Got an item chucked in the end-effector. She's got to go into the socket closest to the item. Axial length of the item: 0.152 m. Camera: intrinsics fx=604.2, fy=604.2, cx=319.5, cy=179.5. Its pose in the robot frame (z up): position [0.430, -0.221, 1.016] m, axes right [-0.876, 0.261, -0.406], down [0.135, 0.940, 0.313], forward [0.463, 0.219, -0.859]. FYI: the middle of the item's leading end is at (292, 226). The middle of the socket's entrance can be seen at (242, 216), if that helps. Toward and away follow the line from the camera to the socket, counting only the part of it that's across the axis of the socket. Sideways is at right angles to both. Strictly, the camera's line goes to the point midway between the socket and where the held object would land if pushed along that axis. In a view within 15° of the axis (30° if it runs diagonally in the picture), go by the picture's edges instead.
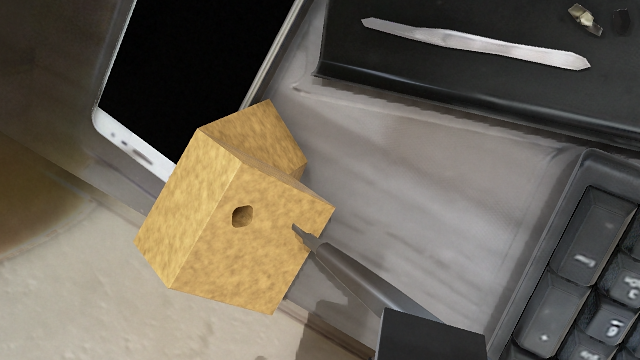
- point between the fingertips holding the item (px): (422, 354)
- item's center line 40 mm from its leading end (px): (380, 297)
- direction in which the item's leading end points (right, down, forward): [-0.67, -0.47, 0.58]
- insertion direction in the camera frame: [-0.57, -0.38, 0.73]
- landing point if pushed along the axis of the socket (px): (250, 192)
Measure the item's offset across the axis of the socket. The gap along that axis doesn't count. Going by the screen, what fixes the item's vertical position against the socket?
Bring it lower
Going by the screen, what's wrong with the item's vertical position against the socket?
It's high
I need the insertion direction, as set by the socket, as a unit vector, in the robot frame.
[0.78, -0.34, -0.52]
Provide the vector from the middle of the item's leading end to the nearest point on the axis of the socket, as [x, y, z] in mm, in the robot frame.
[5.0, 7.9, 2.4]
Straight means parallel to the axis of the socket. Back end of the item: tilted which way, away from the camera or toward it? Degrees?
Away from the camera, 12°
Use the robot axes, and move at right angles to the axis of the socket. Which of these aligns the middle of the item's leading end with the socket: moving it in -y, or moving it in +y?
+y
